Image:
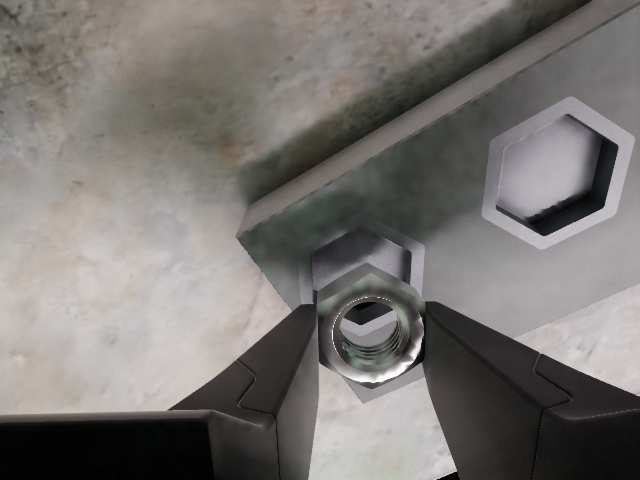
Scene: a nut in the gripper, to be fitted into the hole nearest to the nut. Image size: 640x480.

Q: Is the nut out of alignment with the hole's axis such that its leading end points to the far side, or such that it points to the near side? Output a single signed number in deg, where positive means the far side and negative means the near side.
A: 15.0
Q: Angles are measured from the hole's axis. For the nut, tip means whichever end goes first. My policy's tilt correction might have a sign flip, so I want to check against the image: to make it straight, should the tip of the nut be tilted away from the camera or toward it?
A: The tip should be tilted toward the camera.
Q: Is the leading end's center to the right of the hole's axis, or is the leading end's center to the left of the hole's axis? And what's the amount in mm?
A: 0.3 mm right
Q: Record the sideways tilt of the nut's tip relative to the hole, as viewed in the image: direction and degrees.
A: Left, 2.9°
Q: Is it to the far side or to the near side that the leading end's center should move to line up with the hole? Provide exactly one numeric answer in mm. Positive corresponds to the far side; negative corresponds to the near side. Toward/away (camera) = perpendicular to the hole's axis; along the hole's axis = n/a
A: -0.2
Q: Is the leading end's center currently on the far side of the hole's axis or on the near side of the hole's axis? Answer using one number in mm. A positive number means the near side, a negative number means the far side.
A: -0.2
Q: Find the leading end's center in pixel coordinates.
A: (366, 315)
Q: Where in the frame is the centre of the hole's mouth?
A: (360, 278)
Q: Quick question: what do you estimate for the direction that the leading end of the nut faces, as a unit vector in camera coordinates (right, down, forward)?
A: [0.00, -0.18, 0.98]
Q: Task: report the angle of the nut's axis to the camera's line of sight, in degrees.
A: 20.3
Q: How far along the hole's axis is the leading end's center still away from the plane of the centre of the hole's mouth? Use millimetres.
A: 17.5 mm
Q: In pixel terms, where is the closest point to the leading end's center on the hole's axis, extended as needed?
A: (365, 314)
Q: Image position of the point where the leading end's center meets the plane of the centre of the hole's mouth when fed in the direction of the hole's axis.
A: (361, 278)
